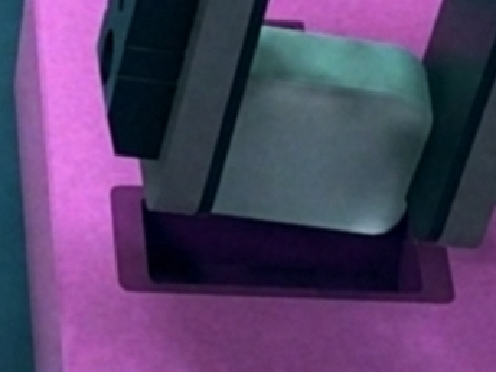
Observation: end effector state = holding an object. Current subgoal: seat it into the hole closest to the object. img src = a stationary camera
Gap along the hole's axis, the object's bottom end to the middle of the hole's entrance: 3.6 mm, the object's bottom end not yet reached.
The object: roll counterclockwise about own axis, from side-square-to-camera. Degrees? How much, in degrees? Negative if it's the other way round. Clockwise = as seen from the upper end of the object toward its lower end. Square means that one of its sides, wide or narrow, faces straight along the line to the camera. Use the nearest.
+14.9
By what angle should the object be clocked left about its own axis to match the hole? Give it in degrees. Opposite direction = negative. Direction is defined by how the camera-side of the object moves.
-1.4
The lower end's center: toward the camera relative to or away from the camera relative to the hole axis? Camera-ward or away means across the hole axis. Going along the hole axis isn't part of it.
away
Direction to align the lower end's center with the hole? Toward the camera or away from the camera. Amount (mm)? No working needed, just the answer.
4.4 mm toward
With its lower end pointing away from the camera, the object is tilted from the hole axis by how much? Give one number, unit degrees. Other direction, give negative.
-1.1
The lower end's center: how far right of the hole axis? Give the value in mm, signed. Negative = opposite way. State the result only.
-0.6
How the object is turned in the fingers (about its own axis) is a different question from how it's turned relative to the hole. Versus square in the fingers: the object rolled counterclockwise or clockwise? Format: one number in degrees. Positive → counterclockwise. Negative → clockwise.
-1.8
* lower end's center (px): x=284, y=196
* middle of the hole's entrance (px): x=281, y=243
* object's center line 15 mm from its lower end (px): x=314, y=100
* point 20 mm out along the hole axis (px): x=304, y=114
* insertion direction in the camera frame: [-0.15, 0.73, 0.67]
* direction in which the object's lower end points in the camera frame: [-0.25, 0.72, 0.65]
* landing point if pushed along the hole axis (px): x=280, y=219
